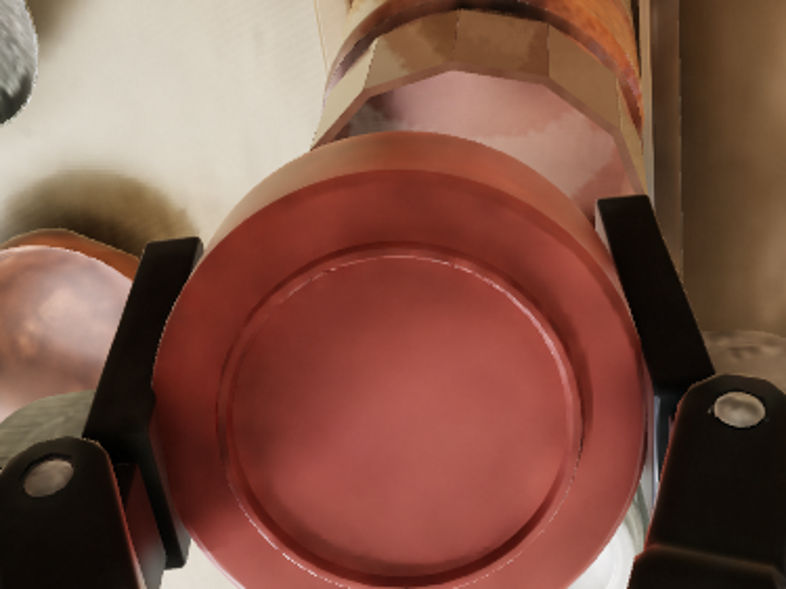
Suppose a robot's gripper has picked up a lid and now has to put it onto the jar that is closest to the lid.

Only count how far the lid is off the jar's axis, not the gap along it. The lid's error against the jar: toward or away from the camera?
Away
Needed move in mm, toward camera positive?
3 mm
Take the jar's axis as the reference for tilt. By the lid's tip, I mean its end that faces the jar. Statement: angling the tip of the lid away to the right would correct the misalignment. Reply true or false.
true
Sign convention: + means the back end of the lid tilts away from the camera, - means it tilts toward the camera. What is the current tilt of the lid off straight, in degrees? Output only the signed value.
-22
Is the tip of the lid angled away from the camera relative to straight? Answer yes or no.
yes
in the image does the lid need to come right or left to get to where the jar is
right
